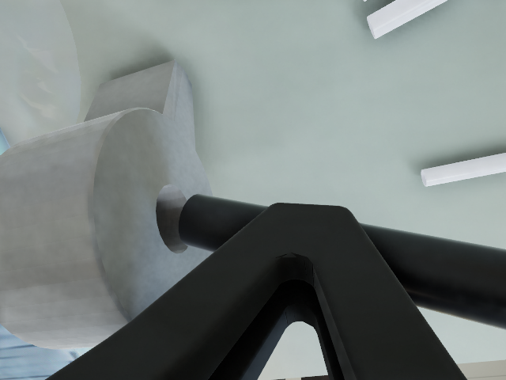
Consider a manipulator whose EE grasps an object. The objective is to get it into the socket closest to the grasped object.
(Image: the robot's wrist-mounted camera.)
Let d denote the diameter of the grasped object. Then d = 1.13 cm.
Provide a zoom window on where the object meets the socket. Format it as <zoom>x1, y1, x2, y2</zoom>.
<zoom>80, 140, 240, 300</zoom>
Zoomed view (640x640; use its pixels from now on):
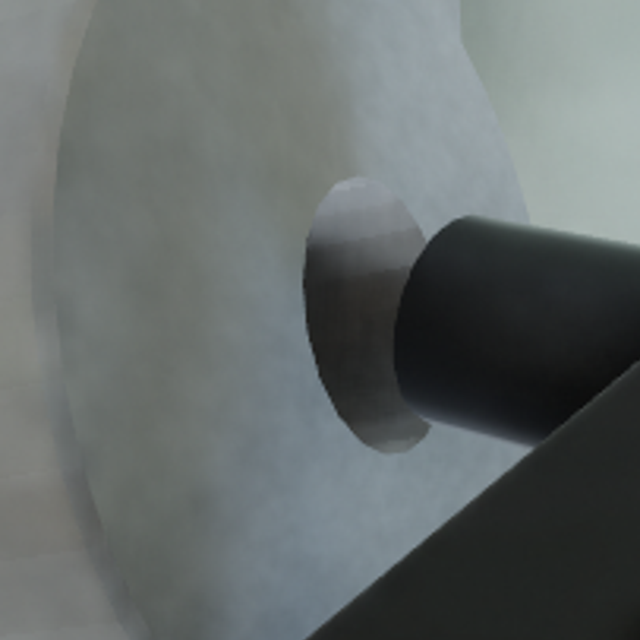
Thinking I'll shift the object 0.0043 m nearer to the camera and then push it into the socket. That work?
Not yet. That move goes the wrong way. Tilt the object's back end 19° toward the top of the picture and 10° further from the camera, pivoting on its leading end. Shift the object 0.0043 m further from the camera. Then guide it straight in.
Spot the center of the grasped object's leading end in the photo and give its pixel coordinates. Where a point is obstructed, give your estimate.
[459, 318]
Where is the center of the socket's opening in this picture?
[382, 313]
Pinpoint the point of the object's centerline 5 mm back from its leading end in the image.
[538, 336]
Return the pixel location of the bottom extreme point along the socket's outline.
[405, 452]
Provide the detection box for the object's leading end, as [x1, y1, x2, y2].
[393, 216, 516, 422]
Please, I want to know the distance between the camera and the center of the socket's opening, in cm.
7.7 cm
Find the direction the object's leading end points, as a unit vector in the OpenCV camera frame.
[-0.90, -0.15, 0.41]
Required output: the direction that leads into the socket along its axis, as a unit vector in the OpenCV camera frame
[-0.95, 0.18, 0.25]
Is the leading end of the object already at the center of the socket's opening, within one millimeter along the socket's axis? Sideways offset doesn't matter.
No
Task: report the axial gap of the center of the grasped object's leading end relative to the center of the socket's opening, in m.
0.0069
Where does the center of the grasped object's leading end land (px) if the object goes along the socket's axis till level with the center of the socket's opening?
[347, 338]
